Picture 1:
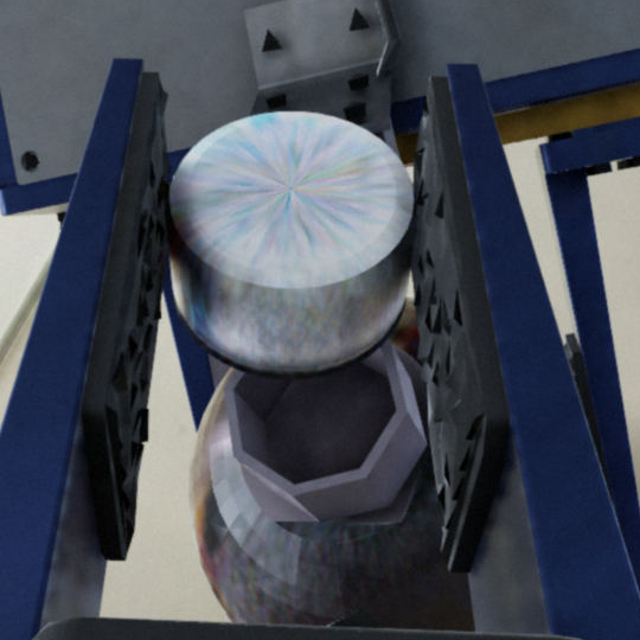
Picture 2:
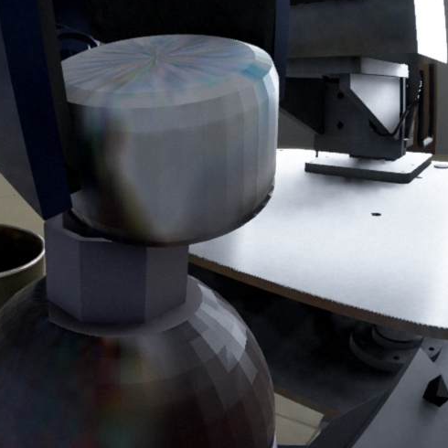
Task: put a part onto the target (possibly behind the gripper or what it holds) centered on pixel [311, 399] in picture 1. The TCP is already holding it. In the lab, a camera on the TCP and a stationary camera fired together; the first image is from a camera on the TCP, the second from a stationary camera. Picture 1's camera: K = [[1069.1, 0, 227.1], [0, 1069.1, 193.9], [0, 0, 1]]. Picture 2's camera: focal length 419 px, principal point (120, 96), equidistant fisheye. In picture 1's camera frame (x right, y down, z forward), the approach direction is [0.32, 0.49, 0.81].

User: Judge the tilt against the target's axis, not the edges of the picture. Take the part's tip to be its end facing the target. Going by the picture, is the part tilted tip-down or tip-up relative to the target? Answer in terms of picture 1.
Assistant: tip-down
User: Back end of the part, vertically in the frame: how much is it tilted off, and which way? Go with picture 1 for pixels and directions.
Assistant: 12°, up
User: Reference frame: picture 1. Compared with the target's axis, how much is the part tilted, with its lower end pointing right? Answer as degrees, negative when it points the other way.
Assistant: -16
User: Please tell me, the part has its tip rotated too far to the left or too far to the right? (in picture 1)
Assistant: Too far to the left.
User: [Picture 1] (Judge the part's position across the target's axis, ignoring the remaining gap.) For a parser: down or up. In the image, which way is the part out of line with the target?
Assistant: up
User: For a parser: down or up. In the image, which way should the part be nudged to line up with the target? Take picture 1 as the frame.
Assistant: down
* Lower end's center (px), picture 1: (289, 281)
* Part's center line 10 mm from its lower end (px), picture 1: (289, 232)
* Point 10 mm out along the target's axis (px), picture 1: (291, 373)
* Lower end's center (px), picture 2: (167, 176)
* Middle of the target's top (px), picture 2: (118, 216)
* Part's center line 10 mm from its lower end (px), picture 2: (162, 115)
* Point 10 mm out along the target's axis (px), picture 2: (117, 162)
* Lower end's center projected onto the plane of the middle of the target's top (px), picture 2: (166, 237)
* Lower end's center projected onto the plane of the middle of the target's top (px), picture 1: (307, 309)
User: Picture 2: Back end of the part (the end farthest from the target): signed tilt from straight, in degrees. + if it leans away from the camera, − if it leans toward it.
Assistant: -20°
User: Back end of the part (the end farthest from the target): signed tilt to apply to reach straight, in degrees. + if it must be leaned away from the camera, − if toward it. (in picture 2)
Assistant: 20°
